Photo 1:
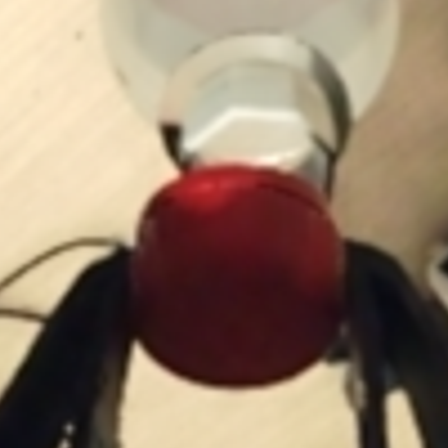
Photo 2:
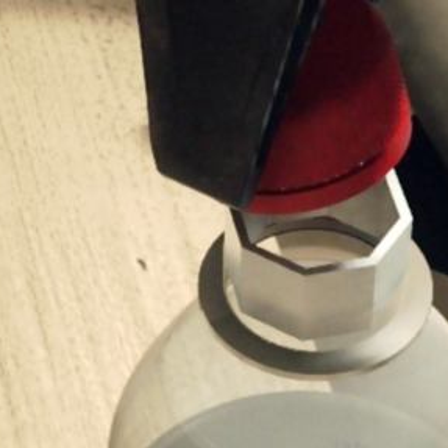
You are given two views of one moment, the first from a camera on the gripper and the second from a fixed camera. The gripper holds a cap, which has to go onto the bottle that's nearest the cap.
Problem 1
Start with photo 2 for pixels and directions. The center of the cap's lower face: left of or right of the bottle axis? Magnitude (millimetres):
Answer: Left, 3 mm
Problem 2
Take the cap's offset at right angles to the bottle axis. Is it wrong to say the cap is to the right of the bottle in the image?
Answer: Yes
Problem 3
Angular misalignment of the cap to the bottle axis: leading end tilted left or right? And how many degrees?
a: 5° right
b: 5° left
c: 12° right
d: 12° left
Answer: c
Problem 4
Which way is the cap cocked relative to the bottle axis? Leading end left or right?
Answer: Right
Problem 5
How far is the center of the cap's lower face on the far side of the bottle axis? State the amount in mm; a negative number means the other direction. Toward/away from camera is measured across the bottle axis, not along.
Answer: 5
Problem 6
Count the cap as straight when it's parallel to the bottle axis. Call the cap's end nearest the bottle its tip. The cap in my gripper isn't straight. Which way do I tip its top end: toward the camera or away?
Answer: Toward the camera.
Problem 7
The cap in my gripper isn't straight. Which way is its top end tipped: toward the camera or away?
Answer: Away from the camera.
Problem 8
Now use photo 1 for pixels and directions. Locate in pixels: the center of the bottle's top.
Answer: (258, 177)
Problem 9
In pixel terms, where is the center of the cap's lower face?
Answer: (236, 233)
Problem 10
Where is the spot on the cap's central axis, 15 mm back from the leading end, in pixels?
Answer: (237, 323)
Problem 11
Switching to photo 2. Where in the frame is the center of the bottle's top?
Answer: (317, 206)
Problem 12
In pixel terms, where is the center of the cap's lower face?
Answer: (299, 141)
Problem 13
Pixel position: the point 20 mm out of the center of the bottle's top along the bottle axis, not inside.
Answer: (320, 99)
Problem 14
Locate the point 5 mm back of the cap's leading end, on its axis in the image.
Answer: (292, 111)
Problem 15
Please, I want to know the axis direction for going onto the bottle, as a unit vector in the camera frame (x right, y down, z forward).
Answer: [-0.04, 0.64, 0.77]
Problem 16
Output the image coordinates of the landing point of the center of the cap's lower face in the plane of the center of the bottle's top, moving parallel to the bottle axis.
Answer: (298, 178)
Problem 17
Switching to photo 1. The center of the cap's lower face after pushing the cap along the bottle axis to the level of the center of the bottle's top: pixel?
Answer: (236, 203)
